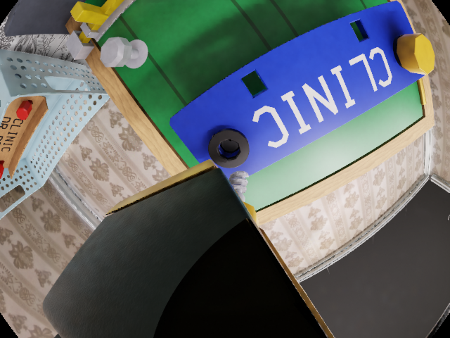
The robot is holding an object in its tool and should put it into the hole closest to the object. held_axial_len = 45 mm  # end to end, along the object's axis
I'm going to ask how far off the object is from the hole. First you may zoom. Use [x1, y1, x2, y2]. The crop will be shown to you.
[180, 110, 280, 210]
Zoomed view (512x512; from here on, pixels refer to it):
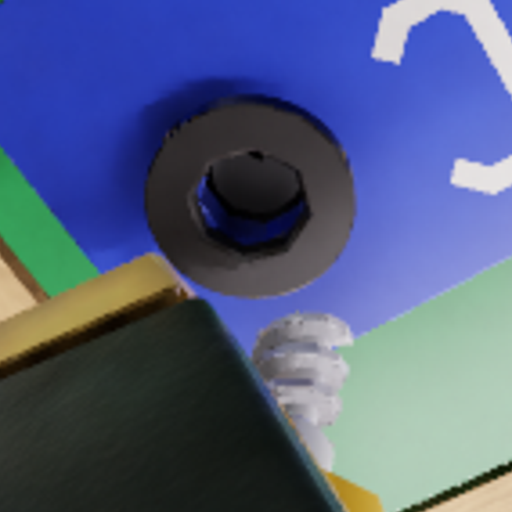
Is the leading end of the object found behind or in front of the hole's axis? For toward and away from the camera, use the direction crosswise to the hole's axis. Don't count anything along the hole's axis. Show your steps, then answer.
Leading end at (306, 332), hole at (249, 206)
Gap along the axis ≈ 9.7 mm
Pushed straight in, it lands at (308, 289)
Its miss has a component of 77.2 px away from the viewer
Scale that way ≈ 7.89 px/mm
Offset = 77.2 / 7.89 = 9.8 mm
Answer: Behind
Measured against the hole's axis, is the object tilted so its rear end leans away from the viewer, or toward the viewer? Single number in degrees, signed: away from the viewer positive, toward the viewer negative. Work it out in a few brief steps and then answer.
Leading end at (306, 332)
10 mm back along its center line: (291, 395)
If it were straight, that would be at (304, 383)
The difference has a component of 14.3 px away from the viewer
At about 8.36 px/mm, that's 14.3 / 8.36 = 1.7 mm
Its rear end leans asin(1.7 / 10) = 10° that way, so its leading end points toward the viewer
Answer: 10
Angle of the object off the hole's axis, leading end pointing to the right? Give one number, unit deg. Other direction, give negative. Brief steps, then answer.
Leading end at (306, 332)
10 mm back along its center line: (291, 395)
If it were straight, that would be at (304, 383)
The difference has a component of 11.0 px to the left
At about 10.07 px/mm, that's 11.0 / 10.07 = 1.1 mm
Its rear end leans asin(1.1 / 10) = 6° that way, so its leading end points to the right
Answer: 6
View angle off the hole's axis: 23 degrees
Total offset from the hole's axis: 12.4 mm
